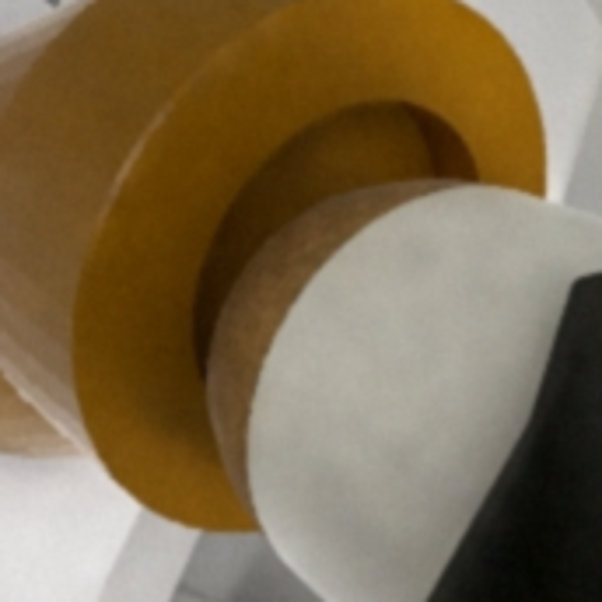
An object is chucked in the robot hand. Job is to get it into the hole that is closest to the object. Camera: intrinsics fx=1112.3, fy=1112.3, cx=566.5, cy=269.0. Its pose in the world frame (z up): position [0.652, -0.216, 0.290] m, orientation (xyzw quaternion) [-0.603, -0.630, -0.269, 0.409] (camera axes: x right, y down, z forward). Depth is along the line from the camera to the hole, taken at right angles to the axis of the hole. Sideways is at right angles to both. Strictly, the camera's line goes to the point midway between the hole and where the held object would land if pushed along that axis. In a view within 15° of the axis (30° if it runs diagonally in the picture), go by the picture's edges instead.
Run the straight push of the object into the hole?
Not yet. Tilt the object's tail end 12° away from the camera, pivoting on its leading end. Shift the object 12.9 mm up in the image and 4.6 mm away from the camera. Then push it straight in.
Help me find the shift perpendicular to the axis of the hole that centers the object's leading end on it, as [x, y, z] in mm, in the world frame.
[-9.5, 8.0, 5.7]
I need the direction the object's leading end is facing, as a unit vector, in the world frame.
[-0.44, 0.20, -0.88]
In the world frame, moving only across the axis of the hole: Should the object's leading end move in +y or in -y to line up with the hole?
+y
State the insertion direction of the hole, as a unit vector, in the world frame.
[-0.52, 0.00, -0.86]
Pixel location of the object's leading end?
(366, 349)
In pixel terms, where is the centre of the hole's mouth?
(354, 274)
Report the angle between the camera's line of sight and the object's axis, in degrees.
38°
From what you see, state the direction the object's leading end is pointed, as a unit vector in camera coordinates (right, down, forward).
[-0.65, -0.27, 0.71]
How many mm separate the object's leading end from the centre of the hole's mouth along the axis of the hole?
19.1 mm
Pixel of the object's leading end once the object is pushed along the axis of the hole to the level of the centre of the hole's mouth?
(312, 314)
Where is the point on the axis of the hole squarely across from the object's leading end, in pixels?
(408, 307)
